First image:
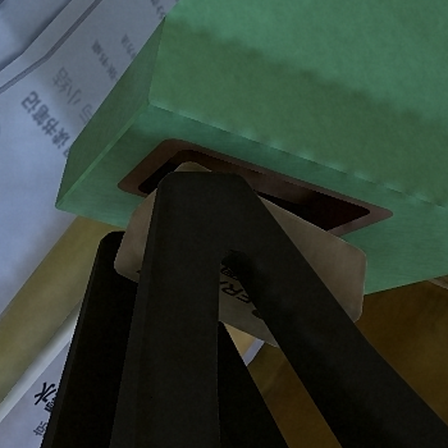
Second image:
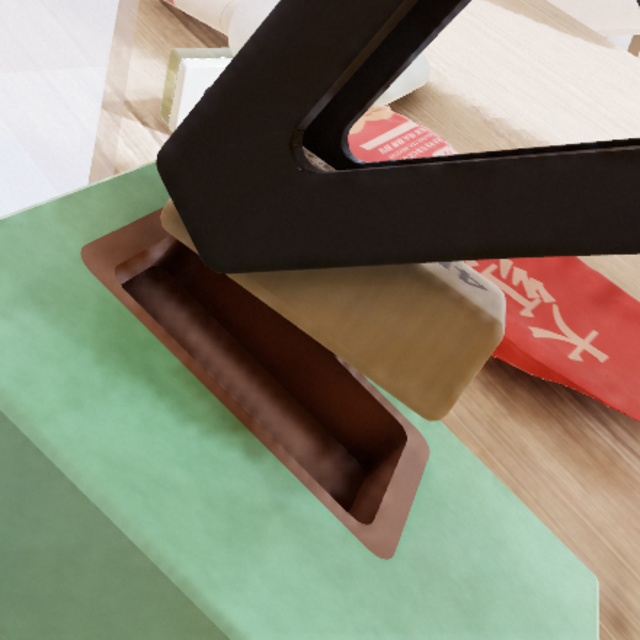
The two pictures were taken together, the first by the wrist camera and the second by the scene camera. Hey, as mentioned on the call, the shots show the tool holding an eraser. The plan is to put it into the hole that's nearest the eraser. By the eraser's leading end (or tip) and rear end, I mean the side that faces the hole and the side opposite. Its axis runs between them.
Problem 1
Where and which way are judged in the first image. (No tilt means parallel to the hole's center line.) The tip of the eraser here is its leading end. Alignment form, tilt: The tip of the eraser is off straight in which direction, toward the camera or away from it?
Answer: The tip is off straight by 12° away from the camera.
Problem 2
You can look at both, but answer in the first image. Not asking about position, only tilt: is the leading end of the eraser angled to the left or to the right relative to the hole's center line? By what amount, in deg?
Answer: right, 5 degrees
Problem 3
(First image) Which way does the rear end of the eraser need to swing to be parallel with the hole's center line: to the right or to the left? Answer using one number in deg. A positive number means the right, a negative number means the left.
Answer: 5
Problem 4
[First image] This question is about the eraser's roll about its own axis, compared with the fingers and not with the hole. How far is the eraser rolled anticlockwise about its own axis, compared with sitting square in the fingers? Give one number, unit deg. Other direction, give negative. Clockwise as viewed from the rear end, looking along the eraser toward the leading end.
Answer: 0
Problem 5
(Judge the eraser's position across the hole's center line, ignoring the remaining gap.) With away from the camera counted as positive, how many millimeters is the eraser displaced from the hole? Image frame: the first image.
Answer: -3.0 mm
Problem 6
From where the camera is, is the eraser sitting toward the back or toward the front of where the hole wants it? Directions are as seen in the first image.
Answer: front
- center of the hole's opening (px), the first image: (250, 200)
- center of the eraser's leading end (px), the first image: (247, 230)
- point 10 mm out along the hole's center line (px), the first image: (244, 249)
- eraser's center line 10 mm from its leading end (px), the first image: (236, 277)
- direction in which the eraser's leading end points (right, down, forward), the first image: [0.24, -0.77, 0.59]
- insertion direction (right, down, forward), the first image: [0.15, -0.89, 0.42]
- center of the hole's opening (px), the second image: (274, 360)
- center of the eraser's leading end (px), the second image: (313, 307)
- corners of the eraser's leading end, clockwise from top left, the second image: (148, 223), (214, 206), (450, 377), (436, 433)
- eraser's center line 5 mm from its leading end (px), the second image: (336, 274)
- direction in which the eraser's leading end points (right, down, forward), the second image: [-0.58, 0.81, 0.08]
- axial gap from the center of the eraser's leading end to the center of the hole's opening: 7.2 mm
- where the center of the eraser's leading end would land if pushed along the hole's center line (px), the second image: (274, 346)
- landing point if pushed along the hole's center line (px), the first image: (251, 194)
